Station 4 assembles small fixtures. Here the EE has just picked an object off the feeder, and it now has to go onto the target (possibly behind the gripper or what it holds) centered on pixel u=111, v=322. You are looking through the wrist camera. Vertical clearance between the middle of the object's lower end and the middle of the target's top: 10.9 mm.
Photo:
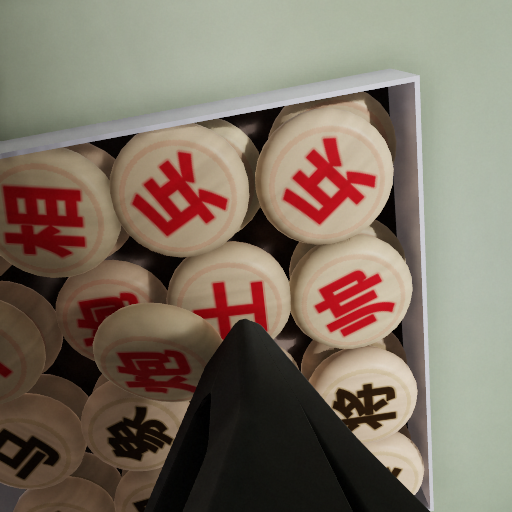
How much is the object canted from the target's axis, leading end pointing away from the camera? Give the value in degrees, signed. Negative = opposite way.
-20.4
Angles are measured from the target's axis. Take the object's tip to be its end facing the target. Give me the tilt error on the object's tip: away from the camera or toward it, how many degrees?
Toward the camera, 20.4°
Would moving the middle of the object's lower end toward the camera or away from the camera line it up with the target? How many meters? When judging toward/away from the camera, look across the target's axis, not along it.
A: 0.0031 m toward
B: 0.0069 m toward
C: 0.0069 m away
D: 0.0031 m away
C
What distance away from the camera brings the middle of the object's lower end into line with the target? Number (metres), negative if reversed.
0.0069
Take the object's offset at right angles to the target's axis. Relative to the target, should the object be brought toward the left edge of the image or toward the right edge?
It should be brought toward the left edge.
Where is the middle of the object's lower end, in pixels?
[165, 339]
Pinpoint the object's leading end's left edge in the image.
[105, 321]
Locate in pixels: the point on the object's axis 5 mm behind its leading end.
[159, 359]
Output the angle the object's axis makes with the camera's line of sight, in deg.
54.7
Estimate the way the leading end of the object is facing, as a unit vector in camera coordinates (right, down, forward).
[0.09, -0.68, 0.73]
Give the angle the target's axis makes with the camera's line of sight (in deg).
34.2
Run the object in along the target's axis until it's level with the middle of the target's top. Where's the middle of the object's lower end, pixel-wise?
[171, 311]
